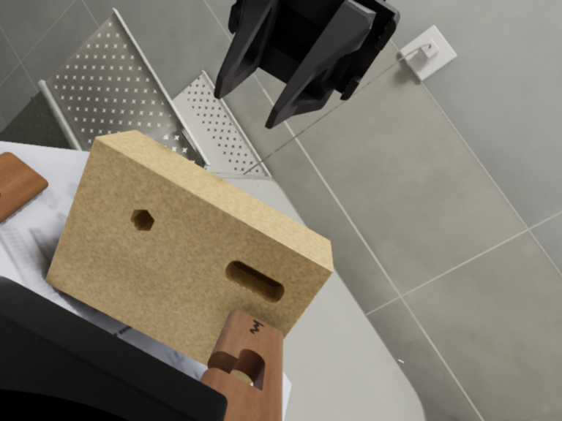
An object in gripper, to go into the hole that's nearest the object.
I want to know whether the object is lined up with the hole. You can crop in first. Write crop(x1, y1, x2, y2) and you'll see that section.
crop(110, 131, 400, 421)
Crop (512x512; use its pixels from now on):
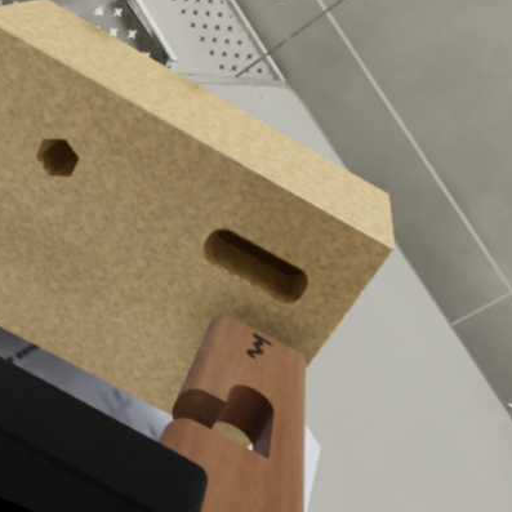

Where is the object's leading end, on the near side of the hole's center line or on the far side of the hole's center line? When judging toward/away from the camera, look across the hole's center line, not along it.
far side

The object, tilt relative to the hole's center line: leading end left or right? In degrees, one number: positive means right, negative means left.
-1

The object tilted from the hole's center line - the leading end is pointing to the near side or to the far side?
far side

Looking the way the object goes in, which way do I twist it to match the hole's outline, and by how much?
Clockwise, 2°

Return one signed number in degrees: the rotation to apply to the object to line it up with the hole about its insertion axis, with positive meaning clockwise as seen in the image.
2
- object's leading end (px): [256, 349]
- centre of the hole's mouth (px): [255, 266]
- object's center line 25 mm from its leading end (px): [246, 397]
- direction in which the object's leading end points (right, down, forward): [0.01, -0.08, 1.00]
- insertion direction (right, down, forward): [0.10, -0.32, 0.94]
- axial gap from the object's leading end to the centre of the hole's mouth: 13.7 mm
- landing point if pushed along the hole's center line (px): [264, 318]
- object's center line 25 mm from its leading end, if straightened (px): [237, 421]
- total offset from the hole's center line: 17.3 mm
